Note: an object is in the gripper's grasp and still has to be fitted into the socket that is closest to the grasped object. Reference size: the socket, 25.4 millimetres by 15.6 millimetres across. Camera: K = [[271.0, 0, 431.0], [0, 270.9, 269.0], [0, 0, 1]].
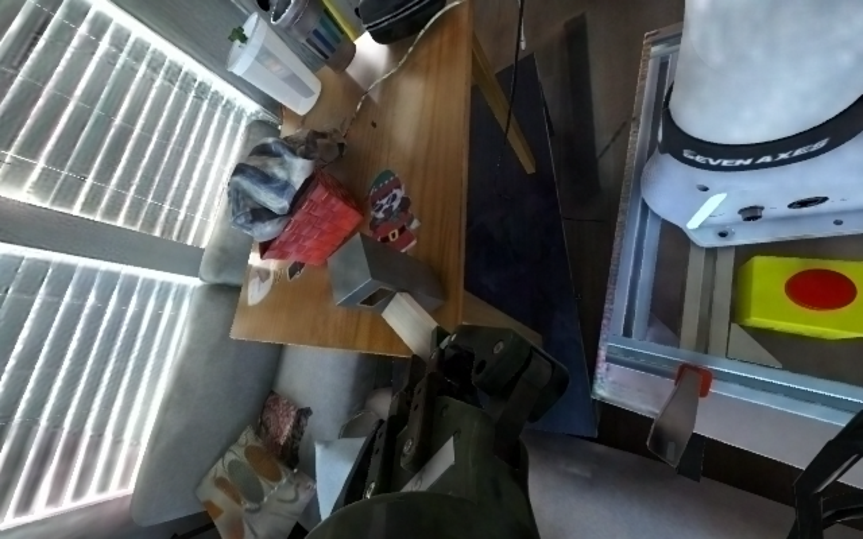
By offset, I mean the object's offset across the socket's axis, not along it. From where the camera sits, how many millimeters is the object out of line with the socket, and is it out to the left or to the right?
12.5 mm, to the right

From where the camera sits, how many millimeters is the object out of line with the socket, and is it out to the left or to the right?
12.5 mm, to the right

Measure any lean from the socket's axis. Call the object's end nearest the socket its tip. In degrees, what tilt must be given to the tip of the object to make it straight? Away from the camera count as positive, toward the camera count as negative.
-4.8°

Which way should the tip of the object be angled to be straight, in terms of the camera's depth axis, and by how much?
Toward the camera, 4.8°

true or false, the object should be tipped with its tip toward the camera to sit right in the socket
true

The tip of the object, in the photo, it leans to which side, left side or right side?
left

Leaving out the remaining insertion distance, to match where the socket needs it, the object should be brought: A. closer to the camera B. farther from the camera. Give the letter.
A

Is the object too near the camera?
No
